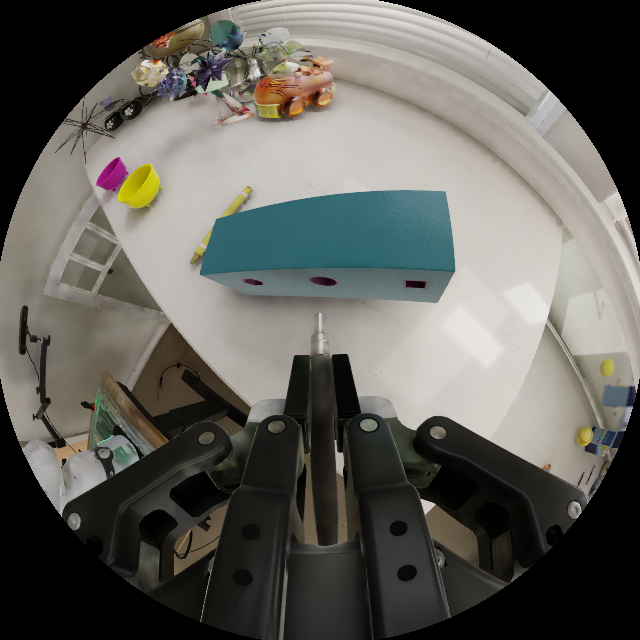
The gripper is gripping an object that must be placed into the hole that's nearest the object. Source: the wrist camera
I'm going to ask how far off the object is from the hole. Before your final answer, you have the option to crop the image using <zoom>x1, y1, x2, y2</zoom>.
<zoom>240, 230, 380, 370</zoom>
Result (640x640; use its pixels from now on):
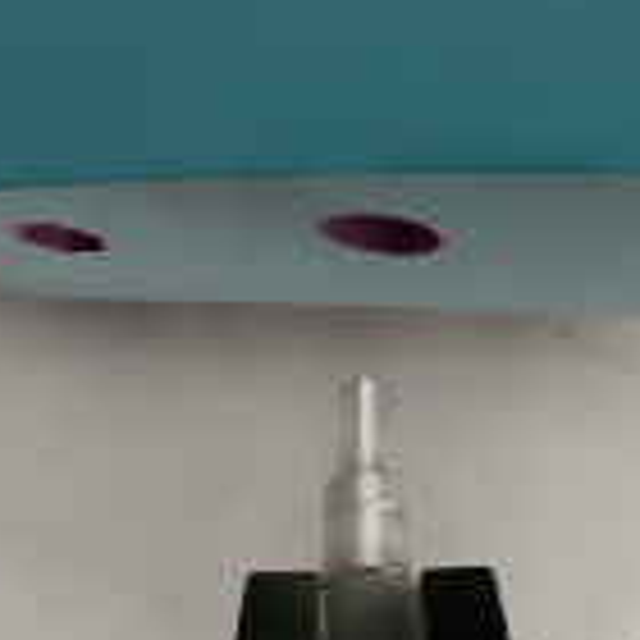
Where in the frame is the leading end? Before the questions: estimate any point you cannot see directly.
(362, 389)
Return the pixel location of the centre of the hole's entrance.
(382, 235)
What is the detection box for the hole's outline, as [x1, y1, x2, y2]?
[322, 214, 442, 254]
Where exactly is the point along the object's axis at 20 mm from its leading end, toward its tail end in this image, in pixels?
(367, 563)
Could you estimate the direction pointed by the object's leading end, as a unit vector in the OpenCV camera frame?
[-0.03, -0.90, 0.43]
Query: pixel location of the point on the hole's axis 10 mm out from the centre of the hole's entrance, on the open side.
(371, 320)
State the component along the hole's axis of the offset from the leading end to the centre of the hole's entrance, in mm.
17.9 mm
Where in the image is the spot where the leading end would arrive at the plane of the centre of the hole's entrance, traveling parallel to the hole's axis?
(382, 235)
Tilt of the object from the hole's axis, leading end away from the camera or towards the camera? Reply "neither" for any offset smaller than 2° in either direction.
away
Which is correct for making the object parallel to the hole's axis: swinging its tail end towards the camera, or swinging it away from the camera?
away
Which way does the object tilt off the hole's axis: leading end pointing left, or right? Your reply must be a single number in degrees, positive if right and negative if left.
-8
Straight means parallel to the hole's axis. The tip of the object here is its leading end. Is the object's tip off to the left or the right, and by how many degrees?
The left, 8°
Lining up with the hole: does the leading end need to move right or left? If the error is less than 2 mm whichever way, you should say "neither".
neither
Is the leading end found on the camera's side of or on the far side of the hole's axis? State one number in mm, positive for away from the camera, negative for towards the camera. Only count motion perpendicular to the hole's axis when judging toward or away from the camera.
0.1
